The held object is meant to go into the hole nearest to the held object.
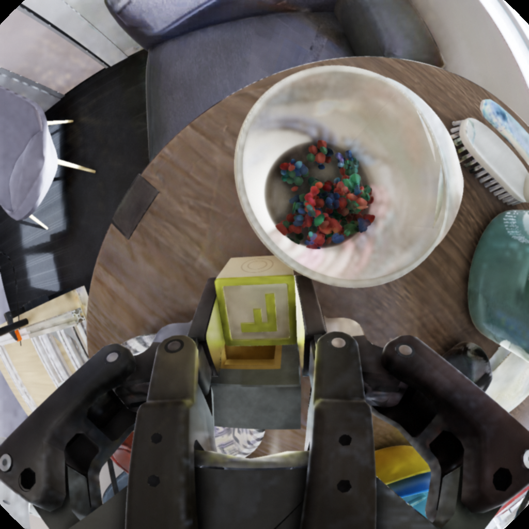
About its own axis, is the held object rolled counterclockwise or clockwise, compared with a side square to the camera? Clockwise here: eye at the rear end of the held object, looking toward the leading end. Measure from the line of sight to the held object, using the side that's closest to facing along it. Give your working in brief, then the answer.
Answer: Across its leading end, its midline runs from (232, 327) to (295, 325)
Square to the camera, that would run from (231, 328) to (294, 323)
So it's rolled about 6° clockwise
Answer: clockwise
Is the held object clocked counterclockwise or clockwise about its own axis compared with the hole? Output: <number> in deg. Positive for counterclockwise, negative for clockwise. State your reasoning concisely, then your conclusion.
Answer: Across its leading end, its midline runs from (232, 327) to (295, 325)
Matched to the hole, that would run from (232, 326) to (295, 325)
So it's rolled about 2° counterclockwise
Answer: +2
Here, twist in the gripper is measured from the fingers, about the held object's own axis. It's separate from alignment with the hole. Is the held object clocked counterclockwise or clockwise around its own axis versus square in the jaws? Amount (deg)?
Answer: clockwise, 3 deg
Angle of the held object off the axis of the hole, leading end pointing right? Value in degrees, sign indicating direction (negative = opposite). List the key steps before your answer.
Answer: Leading end at (263, 326)
20 mm back along its center line: (259, 285)
If it were straight, that would be at (259, 283)
The difference has a component of 0.3 px left
At about 2.36 px/mm, that's 0.3 / 2.36 = 0.1 mm
Its rear end leans asin(0.1 / 20) = 0° that way
Answer: 0
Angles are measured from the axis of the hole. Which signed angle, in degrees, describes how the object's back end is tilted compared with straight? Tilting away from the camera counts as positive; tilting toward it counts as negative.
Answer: -6°
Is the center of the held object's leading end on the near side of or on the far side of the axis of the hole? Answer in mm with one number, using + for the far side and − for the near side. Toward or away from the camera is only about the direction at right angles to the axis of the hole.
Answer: -3.3
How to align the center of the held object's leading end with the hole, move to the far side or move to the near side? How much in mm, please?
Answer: far side, 3.3 mm
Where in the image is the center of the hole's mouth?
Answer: (244, 346)
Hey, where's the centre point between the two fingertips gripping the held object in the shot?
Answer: (259, 295)
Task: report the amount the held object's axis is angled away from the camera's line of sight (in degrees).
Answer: 59 deg
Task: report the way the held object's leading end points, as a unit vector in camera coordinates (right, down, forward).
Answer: [0.07, 0.96, 0.28]
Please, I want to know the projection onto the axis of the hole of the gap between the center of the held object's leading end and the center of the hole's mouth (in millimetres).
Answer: 11.4 mm
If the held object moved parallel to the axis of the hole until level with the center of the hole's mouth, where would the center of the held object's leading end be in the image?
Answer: (265, 348)
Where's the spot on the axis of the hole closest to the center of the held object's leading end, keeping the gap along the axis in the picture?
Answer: (241, 325)
